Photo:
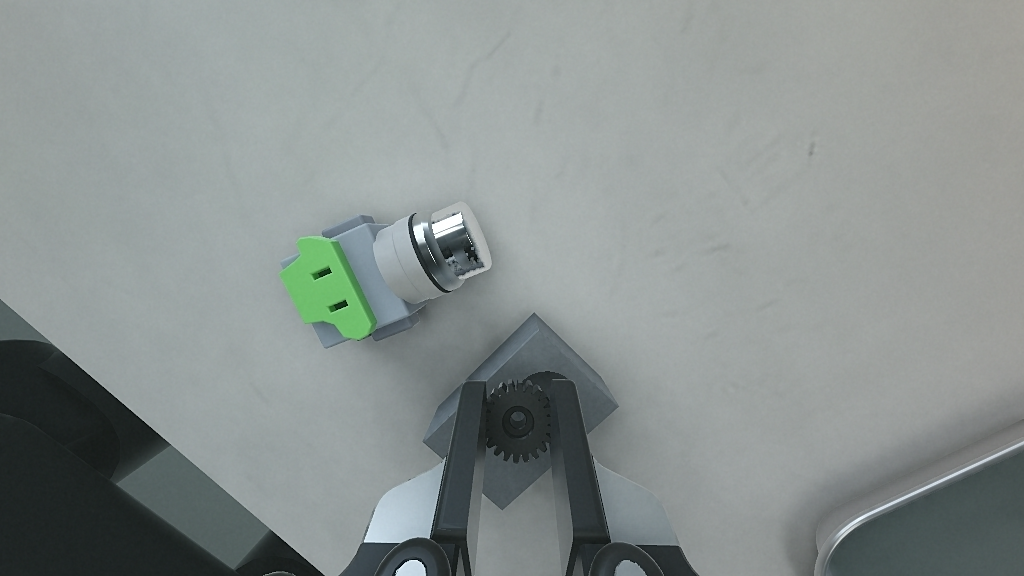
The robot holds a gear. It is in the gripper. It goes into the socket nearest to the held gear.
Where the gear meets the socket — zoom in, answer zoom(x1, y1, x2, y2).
zoom(420, 340, 610, 530)
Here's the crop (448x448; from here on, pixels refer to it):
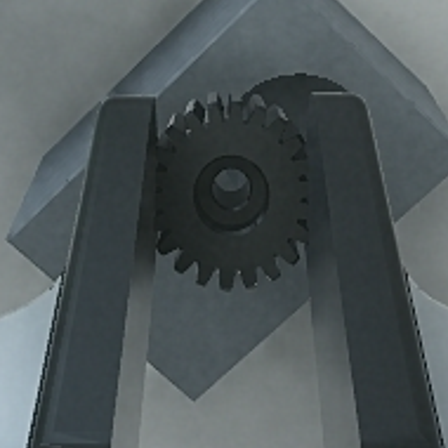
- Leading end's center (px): (230, 172)
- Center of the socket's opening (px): (297, 146)
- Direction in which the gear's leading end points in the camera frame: [0.01, 0.17, 0.99]
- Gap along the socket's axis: 11.9 mm
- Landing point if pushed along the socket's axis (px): (230, 129)

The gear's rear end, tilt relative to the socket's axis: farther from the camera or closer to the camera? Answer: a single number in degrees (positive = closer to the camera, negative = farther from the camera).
19

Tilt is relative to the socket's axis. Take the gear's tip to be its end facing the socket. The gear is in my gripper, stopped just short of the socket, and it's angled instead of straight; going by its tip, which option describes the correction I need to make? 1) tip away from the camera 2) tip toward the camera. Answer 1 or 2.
2

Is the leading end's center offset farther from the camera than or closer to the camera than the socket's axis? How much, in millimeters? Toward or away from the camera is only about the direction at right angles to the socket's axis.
Closer, 3.8 mm

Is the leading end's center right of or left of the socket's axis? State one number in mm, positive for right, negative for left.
-9.9

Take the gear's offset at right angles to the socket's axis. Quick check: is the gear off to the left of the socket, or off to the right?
It's off to the left.
